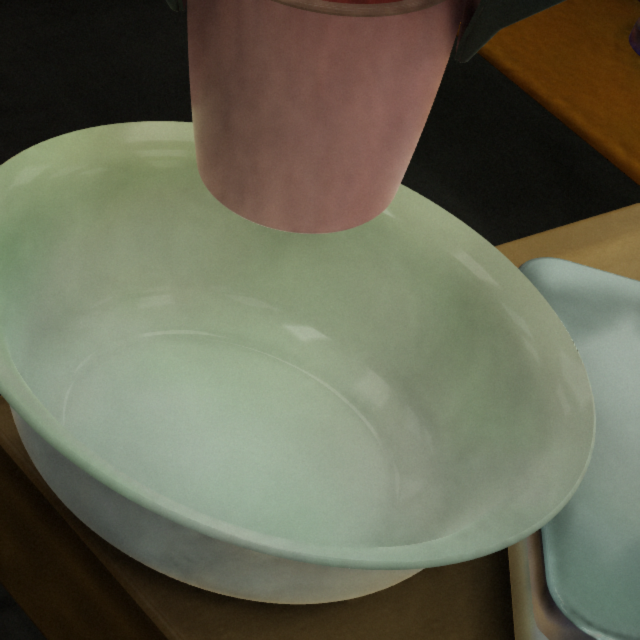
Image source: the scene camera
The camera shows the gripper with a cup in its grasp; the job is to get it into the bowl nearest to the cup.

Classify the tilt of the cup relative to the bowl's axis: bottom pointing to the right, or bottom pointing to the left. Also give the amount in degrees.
9° right
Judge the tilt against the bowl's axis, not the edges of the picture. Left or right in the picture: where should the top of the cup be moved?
Right
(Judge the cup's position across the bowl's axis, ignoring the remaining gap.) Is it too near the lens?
No
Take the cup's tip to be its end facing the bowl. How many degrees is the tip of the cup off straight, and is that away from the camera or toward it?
6°, away from the camera
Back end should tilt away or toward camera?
away
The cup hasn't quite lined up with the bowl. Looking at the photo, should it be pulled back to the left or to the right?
It should be pulled back to the right.
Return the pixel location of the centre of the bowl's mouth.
[284, 316]
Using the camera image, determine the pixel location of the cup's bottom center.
[297, 173]
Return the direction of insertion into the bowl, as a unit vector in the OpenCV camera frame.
[-0.31, 0.76, 0.58]
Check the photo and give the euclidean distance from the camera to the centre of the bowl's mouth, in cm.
45.8 cm
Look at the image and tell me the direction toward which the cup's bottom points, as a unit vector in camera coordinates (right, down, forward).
[-0.13, 0.74, 0.66]
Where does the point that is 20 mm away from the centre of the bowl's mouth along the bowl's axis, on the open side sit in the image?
[310, 251]
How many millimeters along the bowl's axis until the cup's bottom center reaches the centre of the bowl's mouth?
27.7 mm
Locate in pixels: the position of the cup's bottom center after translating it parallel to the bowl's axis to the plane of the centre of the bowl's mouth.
[262, 264]
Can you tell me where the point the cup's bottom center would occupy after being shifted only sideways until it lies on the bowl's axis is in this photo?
[321, 224]
